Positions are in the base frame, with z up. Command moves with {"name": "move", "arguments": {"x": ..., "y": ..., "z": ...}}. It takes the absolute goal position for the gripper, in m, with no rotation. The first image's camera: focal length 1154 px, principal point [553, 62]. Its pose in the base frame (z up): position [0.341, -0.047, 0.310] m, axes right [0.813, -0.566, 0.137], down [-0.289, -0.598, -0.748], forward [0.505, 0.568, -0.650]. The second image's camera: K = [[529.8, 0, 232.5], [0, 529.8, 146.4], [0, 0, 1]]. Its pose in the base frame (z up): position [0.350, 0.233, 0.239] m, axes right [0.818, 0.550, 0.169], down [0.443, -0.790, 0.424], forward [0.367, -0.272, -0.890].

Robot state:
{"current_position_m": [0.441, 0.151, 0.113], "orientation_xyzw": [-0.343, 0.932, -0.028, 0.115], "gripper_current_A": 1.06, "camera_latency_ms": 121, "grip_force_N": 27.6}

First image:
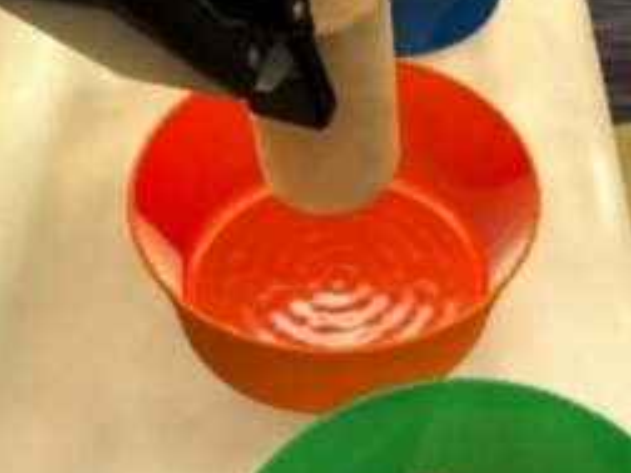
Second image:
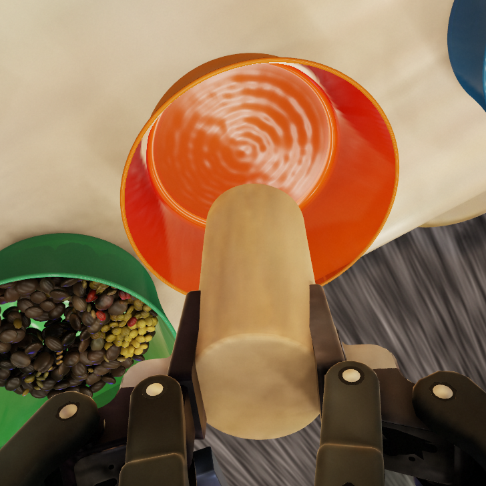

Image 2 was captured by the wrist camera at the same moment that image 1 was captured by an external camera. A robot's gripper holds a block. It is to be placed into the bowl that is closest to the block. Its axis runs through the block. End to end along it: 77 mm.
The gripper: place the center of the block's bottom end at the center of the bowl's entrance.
{"name": "move", "arguments": {"x": 0.448, "y": 0.157, "z": 0.094}}
